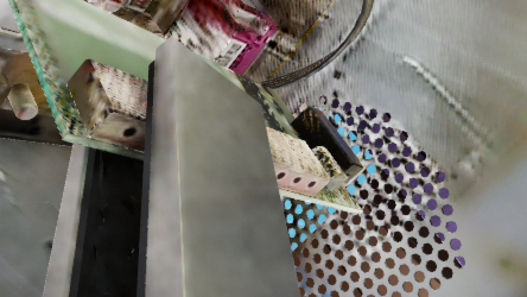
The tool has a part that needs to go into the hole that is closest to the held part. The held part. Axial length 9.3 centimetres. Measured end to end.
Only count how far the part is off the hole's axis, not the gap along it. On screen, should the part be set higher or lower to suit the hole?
higher
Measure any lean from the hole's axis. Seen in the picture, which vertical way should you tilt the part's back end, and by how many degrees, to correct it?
Down, 6°
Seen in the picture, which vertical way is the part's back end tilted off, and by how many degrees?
Up, 6°
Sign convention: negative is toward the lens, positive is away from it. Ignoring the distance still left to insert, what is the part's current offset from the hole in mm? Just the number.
-10.6
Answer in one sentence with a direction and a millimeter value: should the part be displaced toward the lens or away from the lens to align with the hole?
It should be displaced 10.6 mm away from the lens.
